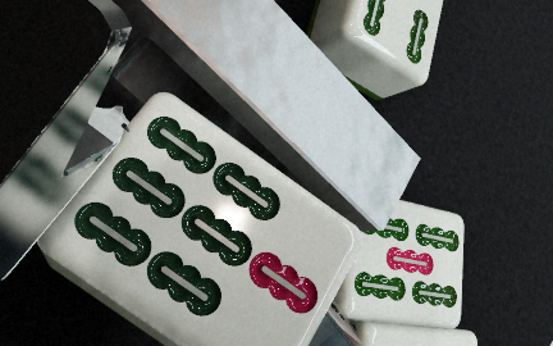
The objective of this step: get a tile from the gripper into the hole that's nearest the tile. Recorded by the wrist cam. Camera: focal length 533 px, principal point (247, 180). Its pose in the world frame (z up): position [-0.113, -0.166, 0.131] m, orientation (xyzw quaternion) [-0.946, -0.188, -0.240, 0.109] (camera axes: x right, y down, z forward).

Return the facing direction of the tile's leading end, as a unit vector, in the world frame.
[0.27, 0.96, 0.01]
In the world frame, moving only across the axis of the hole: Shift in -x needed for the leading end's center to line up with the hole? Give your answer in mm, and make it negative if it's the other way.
8
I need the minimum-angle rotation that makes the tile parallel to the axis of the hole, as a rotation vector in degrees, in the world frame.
[-1, 0, 0]
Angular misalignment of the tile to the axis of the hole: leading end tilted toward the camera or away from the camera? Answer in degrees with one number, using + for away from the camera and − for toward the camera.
-1
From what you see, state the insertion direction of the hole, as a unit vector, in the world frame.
[0.27, 0.96, 0.00]
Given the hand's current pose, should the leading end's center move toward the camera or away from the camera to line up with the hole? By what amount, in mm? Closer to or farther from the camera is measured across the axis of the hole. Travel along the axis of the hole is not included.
Away, 7 mm
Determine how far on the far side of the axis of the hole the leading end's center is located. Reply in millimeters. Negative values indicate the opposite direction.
-7
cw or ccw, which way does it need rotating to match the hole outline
cw
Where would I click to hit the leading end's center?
(251, 176)
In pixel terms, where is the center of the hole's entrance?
(211, 133)
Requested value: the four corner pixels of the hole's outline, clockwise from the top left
(144, 32), (319, 198), (259, 207), (108, 72)
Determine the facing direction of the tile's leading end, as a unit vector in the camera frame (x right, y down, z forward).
[0.52, -0.76, 0.39]
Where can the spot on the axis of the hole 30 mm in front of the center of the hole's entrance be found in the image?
(121, 253)
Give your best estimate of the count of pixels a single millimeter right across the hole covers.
4.9
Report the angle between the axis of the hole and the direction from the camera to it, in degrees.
65°
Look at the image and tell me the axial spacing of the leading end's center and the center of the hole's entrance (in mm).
6 mm
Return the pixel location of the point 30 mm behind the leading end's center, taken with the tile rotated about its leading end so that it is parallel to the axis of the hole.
(158, 313)
